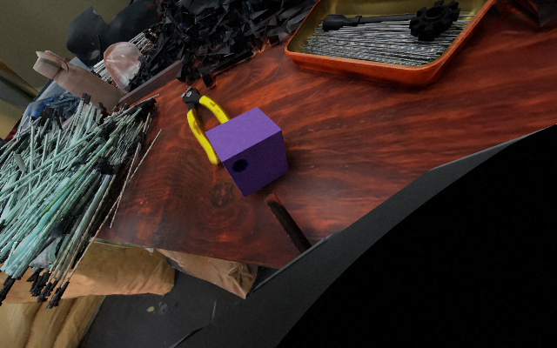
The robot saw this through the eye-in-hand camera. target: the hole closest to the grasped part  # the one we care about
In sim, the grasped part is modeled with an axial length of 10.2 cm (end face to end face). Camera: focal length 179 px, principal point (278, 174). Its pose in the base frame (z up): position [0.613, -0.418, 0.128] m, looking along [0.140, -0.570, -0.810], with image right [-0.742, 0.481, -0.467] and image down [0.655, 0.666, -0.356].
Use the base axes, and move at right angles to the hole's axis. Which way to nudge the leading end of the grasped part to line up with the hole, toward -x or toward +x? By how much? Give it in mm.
+x, 2.0 mm
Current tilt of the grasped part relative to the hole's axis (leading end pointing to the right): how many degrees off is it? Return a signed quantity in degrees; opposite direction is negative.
0
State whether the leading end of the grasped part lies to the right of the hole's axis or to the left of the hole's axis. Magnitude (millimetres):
Right, 4.3 mm
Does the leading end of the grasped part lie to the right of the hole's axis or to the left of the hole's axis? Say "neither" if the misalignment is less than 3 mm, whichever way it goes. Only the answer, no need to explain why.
Right
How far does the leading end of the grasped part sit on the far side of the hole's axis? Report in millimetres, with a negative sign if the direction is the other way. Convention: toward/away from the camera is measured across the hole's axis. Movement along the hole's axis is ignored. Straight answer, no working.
7.2
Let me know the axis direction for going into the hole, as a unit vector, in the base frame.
[0.05, -1.00, 0.00]
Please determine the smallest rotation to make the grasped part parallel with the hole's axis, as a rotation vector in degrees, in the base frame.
[15, 1, 4]
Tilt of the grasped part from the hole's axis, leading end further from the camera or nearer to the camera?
Nearer
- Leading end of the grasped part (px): (268, 196)
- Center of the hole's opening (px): (240, 165)
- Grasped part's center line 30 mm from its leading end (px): (298, 239)
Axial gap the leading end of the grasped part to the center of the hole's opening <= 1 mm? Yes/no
No
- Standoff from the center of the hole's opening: 27.7 mm
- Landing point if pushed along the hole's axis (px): (249, 168)
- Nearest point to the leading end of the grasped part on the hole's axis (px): (259, 194)
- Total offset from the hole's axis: 8.4 mm
